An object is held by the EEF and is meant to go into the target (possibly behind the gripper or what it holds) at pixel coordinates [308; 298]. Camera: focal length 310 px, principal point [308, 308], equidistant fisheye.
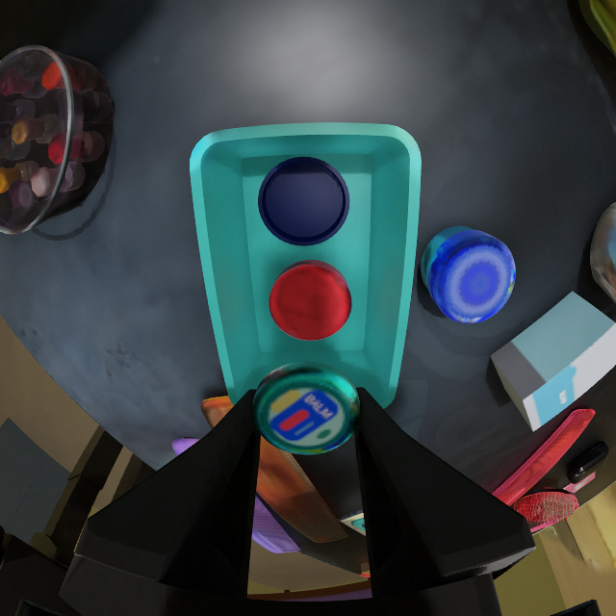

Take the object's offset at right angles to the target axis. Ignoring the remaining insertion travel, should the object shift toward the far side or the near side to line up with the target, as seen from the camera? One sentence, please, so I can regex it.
It should shift toward the near side.

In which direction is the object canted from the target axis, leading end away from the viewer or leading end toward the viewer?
Away

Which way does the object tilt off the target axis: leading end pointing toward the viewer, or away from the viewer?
Away

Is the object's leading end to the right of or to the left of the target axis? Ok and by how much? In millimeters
Left, 1 mm
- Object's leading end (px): [306, 407]
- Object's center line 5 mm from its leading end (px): [306, 416]
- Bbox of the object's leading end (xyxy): [254, 361, 358, 444]
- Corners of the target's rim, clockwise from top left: [198, 144], [410, 137], [385, 406], [239, 409]
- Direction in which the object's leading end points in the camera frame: [0.00, -0.32, 0.95]
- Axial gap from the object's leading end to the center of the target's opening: 15 mm
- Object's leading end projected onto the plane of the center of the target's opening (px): [306, 380]
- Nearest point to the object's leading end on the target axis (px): [308, 320]
